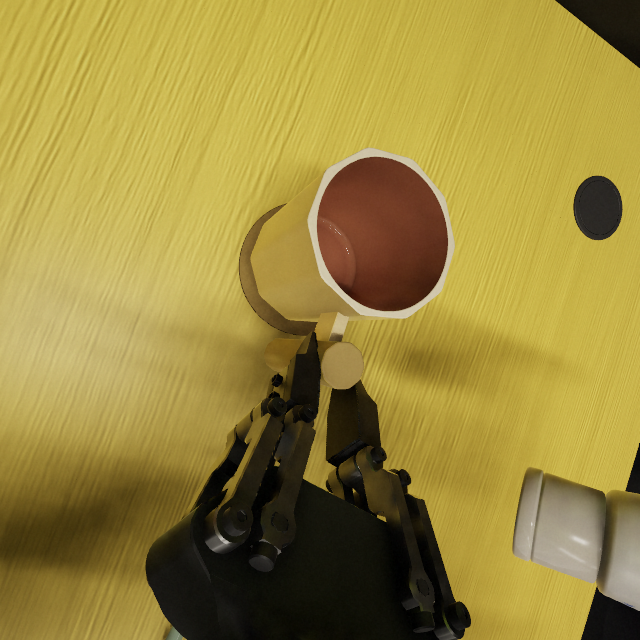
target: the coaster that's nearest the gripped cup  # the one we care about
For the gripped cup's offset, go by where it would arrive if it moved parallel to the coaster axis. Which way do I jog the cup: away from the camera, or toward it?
away
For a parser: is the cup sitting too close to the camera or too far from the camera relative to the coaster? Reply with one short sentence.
It is too close to the camera.
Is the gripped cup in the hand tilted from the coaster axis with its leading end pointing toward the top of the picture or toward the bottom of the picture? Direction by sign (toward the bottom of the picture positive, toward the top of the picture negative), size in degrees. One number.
+1
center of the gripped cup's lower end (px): (307, 265)
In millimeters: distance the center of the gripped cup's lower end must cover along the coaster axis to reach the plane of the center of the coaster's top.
Unclear at this size: probably 0 to 30 mm. A closer look would help.
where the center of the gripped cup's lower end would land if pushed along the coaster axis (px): (301, 267)
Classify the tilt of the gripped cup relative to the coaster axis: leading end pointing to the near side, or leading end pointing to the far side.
near side
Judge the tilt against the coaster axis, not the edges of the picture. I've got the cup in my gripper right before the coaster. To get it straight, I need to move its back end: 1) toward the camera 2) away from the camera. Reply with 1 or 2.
1
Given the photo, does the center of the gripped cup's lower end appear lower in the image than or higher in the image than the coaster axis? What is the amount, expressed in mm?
2.4 mm higher
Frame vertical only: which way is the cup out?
Toward the top
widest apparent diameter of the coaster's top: 135 px
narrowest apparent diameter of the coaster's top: 128 px
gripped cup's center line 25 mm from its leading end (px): (321, 260)
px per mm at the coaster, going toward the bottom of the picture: 1.3
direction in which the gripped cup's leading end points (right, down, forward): [-0.40, 0.02, 0.91]
